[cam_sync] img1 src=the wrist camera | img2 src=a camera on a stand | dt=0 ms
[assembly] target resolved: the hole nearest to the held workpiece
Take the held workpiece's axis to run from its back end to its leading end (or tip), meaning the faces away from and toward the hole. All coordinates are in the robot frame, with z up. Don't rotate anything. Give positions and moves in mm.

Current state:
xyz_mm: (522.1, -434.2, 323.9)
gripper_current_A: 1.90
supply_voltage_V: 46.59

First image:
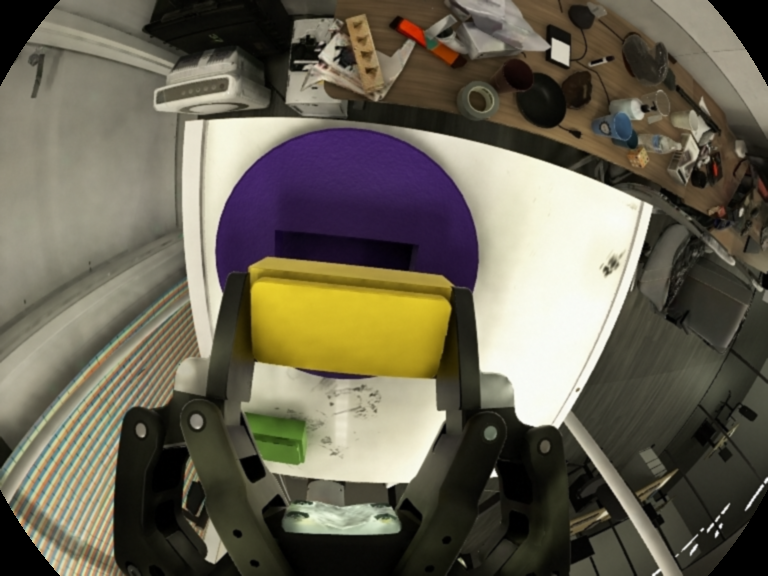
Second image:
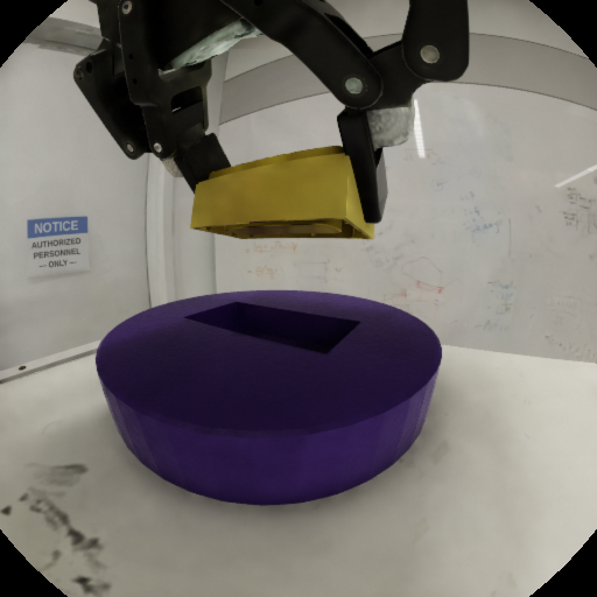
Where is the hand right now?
(522.1, -434.2, 323.9)
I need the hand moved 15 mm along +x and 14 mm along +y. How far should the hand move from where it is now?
(15.0, 14.0, 0.0)
